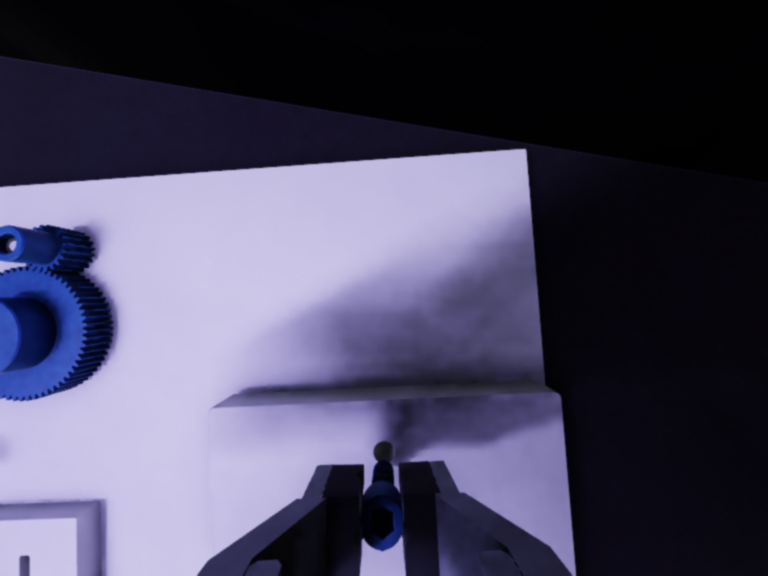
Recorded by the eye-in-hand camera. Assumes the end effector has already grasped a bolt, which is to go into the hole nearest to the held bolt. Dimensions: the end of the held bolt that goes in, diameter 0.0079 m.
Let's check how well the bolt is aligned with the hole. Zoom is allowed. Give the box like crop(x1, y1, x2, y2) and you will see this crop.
crop(320, 386, 510, 576)
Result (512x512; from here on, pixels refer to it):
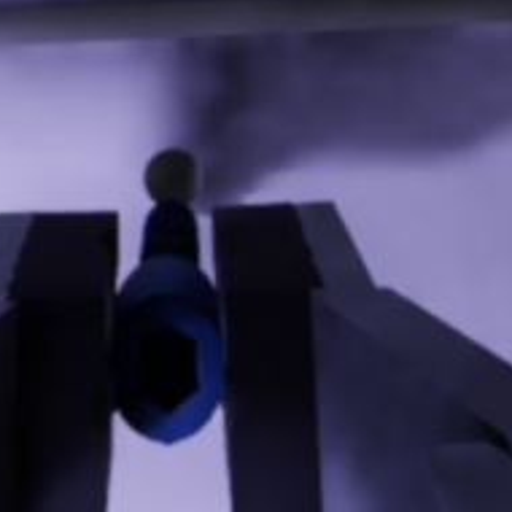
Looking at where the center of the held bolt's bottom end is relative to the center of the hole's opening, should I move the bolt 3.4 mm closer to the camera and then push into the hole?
No. Tilt the bolt's tail end 14° farther from the camera, pivoting on its leading end. Then make that move, and slide it straight in.
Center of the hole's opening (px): (173, 179)
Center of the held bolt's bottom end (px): (170, 229)
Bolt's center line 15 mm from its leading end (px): (168, 291)
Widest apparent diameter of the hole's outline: 59 px
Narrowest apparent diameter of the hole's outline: 56 px
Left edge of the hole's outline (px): (144, 177)
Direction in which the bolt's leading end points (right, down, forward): [0.01, 0.28, 0.96]
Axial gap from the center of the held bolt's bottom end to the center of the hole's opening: 5.7 mm
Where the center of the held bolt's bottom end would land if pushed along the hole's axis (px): (171, 201)
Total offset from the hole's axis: 3.4 mm
